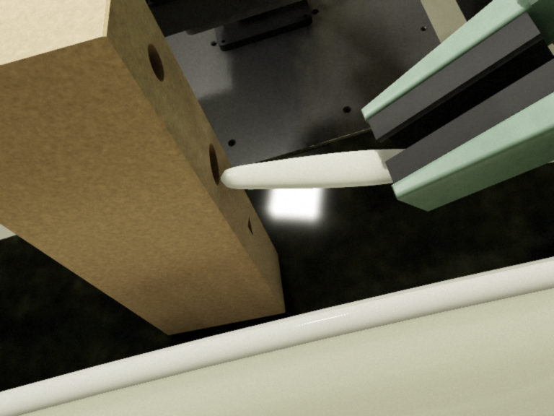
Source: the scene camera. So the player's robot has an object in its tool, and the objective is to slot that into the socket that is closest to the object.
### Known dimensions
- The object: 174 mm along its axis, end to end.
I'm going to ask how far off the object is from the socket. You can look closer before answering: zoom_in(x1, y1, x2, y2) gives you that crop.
zoom_in(190, 90, 380, 280)
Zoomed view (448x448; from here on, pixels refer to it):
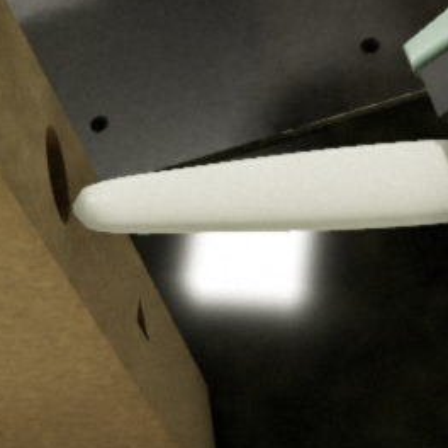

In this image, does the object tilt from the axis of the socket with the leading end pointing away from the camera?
no

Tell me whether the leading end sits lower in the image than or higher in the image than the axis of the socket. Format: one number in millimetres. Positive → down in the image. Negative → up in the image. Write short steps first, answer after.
Leading end at [73, 209], socket at [57, 173]
Gap along the axis ≈ 1.0 mm
Pushed straight in, it lands at [65, 211]
Its miss has a component of 38.2 px down in the image
Scale that way ≈ 7.83 px/mm
Offset = 38.2 / 7.83 = 4.9 mm
Answer: +4.9
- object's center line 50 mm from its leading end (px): [438, 180]
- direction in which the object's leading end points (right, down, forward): [-0.98, 0.09, -0.18]
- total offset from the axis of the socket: 4.9 mm
